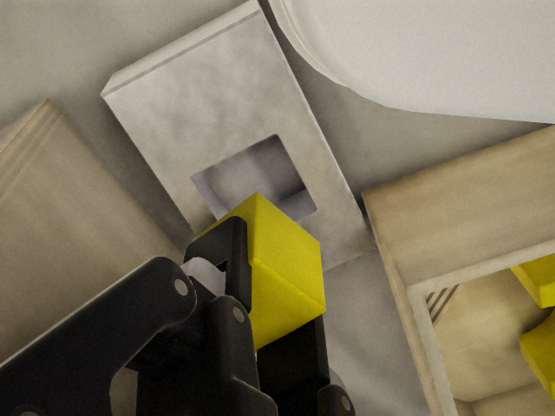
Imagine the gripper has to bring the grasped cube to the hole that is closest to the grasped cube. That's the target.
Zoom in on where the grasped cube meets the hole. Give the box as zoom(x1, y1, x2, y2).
zoom(110, 50, 430, 370)
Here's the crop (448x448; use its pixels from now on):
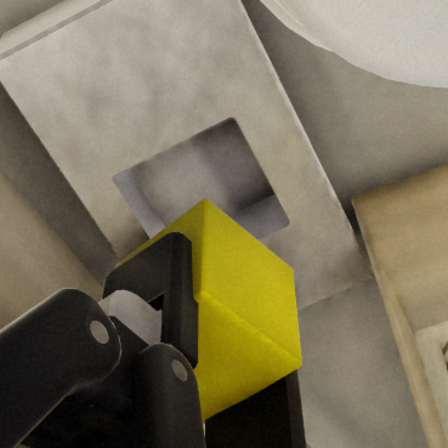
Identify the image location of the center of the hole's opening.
(203, 201)
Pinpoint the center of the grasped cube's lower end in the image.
(204, 266)
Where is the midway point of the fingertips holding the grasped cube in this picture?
(200, 306)
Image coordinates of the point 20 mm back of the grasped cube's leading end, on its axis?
(202, 329)
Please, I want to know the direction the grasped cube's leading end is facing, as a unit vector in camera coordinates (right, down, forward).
[-0.01, -0.64, 0.77]
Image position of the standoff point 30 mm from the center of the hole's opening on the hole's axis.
(210, 268)
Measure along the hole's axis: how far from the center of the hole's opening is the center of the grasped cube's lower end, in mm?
7.4 mm
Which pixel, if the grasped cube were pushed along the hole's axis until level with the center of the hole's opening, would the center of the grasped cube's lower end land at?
(202, 250)
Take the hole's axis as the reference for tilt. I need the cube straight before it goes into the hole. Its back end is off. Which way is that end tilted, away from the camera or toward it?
Away from the camera.
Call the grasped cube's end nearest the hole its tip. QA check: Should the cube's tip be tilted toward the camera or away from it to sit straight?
The tip should be tilted 11° away from the camera.
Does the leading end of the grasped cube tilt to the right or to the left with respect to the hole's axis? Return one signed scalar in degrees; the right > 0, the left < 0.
5
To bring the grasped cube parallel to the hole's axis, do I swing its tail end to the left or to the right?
right
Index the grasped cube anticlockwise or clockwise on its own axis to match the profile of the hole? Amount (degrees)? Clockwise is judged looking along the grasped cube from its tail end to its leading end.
17° clockwise
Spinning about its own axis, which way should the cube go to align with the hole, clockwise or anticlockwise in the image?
It should go clockwise.
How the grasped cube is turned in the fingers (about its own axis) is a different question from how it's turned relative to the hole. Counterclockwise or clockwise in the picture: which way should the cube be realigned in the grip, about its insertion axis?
clockwise
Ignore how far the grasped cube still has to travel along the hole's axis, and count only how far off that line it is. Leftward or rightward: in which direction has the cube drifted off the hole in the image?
Leftward
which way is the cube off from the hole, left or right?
left
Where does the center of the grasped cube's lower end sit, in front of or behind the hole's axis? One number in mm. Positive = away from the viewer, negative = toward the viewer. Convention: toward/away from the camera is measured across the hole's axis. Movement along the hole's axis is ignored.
13.4
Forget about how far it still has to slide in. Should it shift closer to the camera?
Yes
